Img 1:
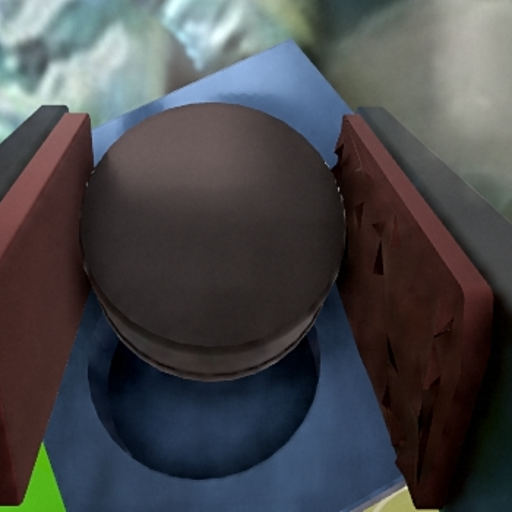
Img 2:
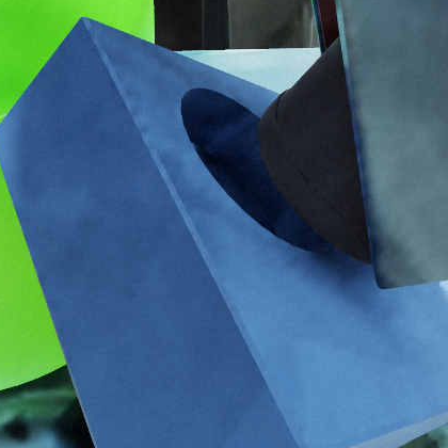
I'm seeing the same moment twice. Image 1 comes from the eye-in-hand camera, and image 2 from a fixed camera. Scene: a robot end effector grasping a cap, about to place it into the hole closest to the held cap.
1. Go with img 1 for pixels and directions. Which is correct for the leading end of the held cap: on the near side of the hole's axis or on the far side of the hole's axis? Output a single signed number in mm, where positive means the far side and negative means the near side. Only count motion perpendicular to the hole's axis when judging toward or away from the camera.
10

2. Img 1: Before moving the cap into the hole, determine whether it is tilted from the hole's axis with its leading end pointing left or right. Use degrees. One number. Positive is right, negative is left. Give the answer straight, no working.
-4

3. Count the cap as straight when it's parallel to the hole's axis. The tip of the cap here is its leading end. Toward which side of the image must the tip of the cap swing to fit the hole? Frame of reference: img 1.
Right

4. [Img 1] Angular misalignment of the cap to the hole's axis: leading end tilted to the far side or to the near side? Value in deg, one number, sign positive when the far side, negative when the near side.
9

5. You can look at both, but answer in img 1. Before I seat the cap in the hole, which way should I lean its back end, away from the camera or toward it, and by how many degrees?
Away from the camera, by 9 degrees.

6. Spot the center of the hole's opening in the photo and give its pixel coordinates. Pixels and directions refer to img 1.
[201, 354]

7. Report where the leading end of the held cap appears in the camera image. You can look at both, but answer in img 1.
[210, 265]

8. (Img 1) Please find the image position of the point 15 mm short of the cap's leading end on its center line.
[211, 228]

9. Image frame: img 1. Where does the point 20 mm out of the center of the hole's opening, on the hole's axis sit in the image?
[181, 301]

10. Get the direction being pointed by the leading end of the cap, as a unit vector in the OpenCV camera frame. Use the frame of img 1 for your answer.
[0.00, 0.38, 0.93]

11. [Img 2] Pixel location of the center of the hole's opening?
[260, 164]

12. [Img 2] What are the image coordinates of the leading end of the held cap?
[338, 180]

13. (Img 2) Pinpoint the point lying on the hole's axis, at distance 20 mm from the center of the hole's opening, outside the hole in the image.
[355, 80]

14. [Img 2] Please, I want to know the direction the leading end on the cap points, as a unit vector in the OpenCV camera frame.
[-0.49, 0.60, 0.63]

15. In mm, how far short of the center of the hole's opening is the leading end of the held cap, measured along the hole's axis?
6 mm

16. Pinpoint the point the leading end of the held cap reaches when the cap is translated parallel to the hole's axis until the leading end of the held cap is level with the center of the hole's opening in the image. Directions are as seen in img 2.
[310, 203]

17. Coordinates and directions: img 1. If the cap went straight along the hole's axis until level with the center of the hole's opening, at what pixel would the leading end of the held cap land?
[215, 283]
